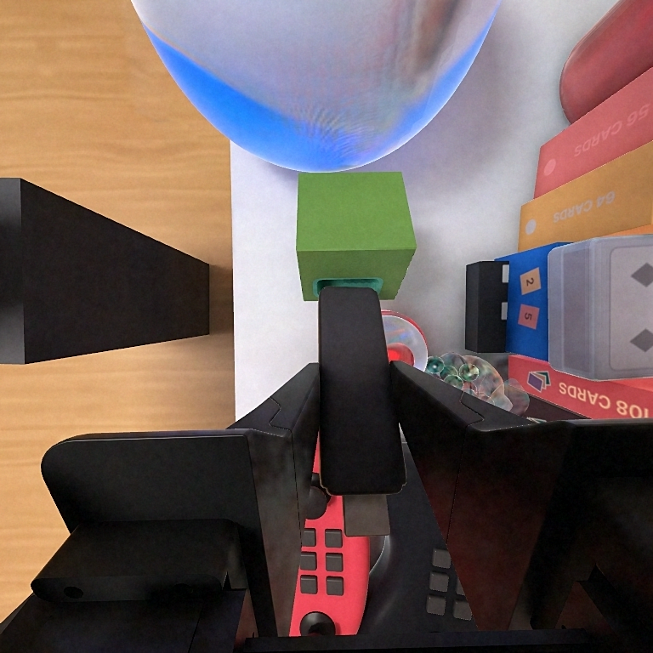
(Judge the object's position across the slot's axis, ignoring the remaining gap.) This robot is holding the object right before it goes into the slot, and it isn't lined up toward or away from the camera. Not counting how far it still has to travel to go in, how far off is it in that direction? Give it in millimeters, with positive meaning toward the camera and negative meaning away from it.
+9.4 mm
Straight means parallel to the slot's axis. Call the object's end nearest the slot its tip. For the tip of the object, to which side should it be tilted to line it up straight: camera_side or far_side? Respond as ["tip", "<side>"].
["tip", "camera_side"]
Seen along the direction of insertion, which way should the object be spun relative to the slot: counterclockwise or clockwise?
It should be spun counterclockwise.
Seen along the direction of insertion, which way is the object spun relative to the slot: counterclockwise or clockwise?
It's spun clockwise.
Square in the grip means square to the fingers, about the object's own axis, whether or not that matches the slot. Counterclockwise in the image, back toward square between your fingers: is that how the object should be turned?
Yes
